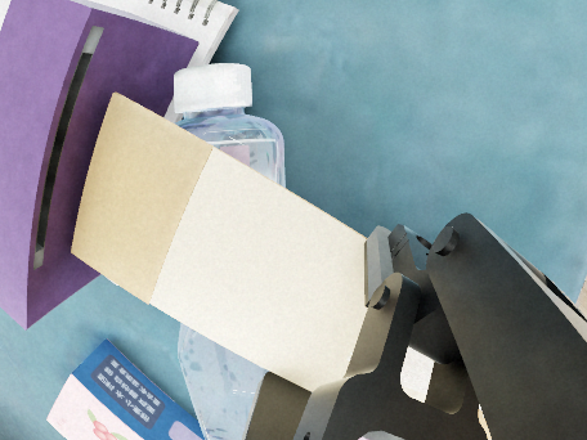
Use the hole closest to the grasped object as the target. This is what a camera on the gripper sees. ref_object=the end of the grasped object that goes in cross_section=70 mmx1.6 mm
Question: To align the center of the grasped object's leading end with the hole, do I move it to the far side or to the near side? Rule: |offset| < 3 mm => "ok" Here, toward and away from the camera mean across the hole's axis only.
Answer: near side
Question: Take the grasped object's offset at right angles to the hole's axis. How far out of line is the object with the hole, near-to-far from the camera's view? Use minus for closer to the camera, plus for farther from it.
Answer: +19 mm
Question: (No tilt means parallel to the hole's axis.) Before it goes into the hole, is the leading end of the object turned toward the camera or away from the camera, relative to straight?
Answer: toward
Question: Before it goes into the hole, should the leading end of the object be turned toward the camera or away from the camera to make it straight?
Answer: away
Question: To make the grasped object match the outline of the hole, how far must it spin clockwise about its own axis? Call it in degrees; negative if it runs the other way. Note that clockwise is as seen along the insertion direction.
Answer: 3
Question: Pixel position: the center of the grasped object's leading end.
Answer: (86, 179)
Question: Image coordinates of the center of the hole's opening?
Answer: (54, 161)
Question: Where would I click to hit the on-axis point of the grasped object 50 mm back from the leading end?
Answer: (192, 248)
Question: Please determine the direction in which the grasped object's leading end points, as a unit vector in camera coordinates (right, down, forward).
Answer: [-0.84, -0.51, -0.20]
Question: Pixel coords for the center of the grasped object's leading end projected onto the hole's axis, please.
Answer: (60, 165)
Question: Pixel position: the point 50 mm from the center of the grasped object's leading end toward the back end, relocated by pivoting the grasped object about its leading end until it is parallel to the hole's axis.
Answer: (190, 248)
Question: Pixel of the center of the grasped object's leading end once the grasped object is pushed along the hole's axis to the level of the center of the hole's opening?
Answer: (80, 175)
